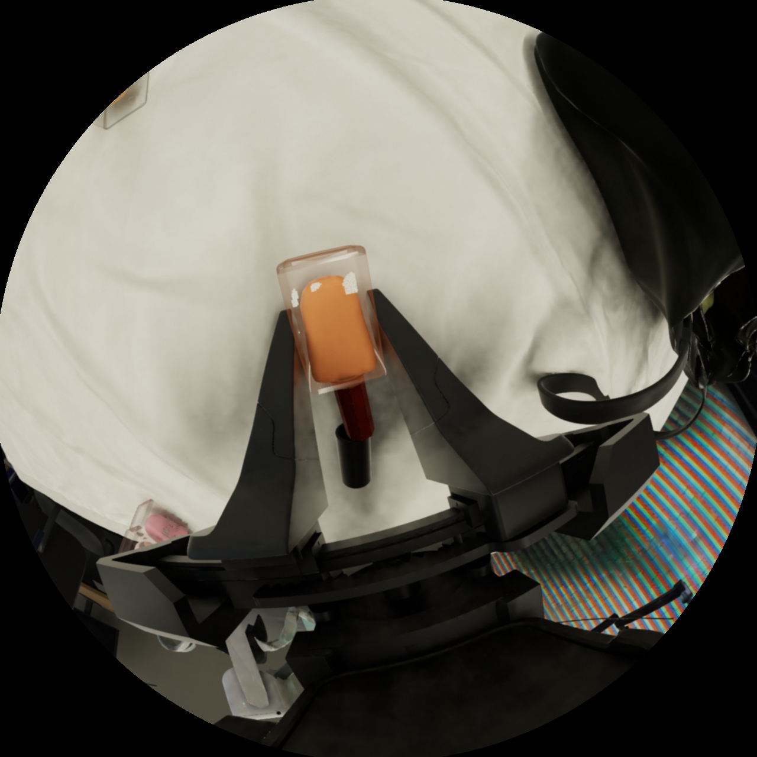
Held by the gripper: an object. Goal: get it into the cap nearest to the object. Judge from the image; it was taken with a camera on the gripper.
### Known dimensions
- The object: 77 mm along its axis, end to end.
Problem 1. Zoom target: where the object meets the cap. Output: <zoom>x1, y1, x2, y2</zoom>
<zoom>250, 350, 430, 530</zoom>
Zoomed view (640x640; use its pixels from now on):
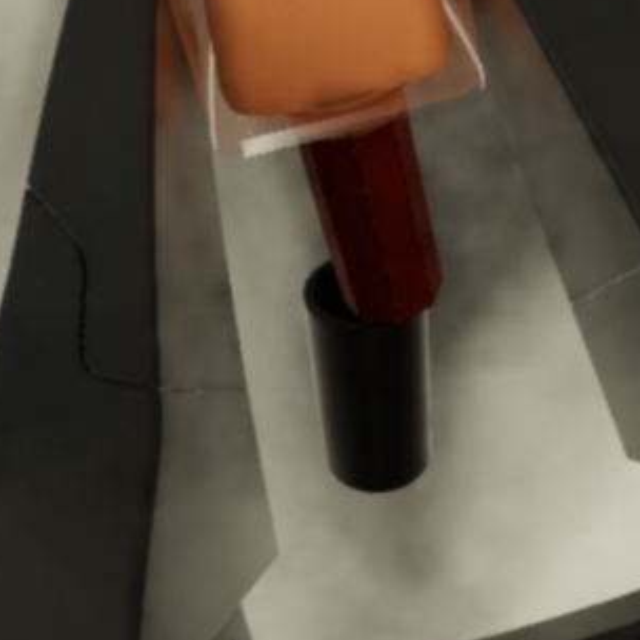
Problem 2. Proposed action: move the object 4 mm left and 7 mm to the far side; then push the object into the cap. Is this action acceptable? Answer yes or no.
No. Swing the object's rear end 9° right and 2° to the far side, pivoting on its leading end. Then make that move, and push it straight in.
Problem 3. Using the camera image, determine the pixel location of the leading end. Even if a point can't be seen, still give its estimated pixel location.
(393, 289)
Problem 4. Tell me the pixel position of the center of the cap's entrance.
(364, 287)
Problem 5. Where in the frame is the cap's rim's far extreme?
(363, 255)
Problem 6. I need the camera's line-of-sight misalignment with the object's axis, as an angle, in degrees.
49°
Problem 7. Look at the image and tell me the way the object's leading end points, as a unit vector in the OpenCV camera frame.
[0.15, 0.84, 0.51]
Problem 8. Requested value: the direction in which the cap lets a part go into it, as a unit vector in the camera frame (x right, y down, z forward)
[0.00, 0.88, 0.47]
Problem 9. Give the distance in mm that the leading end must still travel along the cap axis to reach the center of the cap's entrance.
5 mm
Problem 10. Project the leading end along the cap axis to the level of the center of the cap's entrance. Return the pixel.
(394, 318)
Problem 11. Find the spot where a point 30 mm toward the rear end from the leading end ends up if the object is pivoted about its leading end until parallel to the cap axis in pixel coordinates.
(383, 75)
